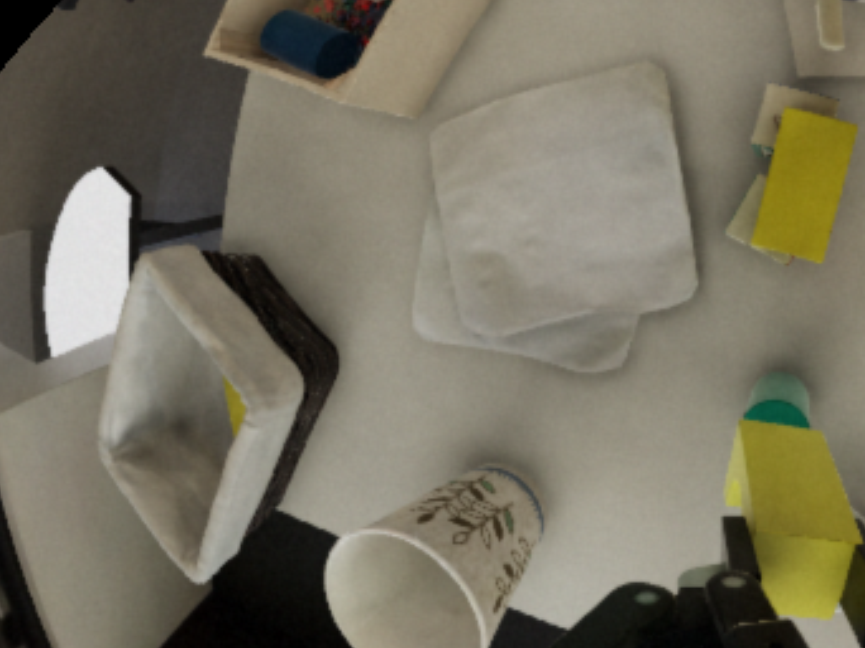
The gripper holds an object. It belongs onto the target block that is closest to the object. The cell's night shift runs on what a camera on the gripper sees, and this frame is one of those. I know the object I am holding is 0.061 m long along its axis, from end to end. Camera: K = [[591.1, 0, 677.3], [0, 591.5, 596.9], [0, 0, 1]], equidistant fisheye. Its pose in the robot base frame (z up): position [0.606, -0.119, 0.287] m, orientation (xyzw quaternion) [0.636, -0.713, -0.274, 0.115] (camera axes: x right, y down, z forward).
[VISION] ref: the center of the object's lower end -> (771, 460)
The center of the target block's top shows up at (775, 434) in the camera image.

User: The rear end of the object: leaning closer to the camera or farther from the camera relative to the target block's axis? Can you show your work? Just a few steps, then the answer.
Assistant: Leading end at (771, 460)
50 mm back along its center line: (791, 553)
If it were straight, that would be at (764, 521)
The difference has a component of 30.8 px farther from the camera
At about 3.23 px/mm, that's 30.8 / 3.23 = 9.5 mm
Its rear end leans asin(9.5 / 50) = 11° that way, so its leading end points closer to the camera
Answer: farther

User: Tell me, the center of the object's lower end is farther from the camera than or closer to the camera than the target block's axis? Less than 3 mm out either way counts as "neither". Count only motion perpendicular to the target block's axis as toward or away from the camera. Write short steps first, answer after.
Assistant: Leading end at (771, 460), target block at (775, 434)
Gap along the axis ≈ 30.7 mm
Pushed straight on, it lands at (775, 435)
Its miss has a component of 0.5 px farther from the camera
Scale that way ≈ 2.4 px/mm
Offset = 0.5 / 2.4 = 0.2 mm
Answer: neither

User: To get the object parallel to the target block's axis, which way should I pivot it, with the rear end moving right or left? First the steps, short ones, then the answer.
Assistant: Leading end at (771, 460)
50 mm back along its center line: (791, 553)
If it were straight, that would be at (764, 521)
The difference has a component of 32.5 px right
At about 3.6 px/mm, that's 32.5 / 3.6 = 9.0 mm
Its rear end leans asin(9.0 / 50) = 10° that way, so its leading end points left
Answer: left

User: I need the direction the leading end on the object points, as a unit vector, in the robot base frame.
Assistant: [0.23, 0.13, -0.96]

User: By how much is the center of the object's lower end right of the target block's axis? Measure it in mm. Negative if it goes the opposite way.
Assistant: 0.1

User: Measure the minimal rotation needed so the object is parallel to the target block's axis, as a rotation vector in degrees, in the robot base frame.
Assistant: [-8, 13, 0]

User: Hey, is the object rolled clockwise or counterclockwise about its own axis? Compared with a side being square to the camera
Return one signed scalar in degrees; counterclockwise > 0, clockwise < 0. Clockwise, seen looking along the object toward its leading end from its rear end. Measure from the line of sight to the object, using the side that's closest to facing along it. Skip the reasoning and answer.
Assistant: -24

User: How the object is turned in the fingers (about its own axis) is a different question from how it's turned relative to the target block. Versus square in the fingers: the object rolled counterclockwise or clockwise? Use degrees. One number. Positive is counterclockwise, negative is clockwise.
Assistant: -7
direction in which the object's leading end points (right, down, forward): [0.01, -0.70, 0.71]
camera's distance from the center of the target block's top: 23.7 cm
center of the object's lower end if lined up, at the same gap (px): (771, 459)
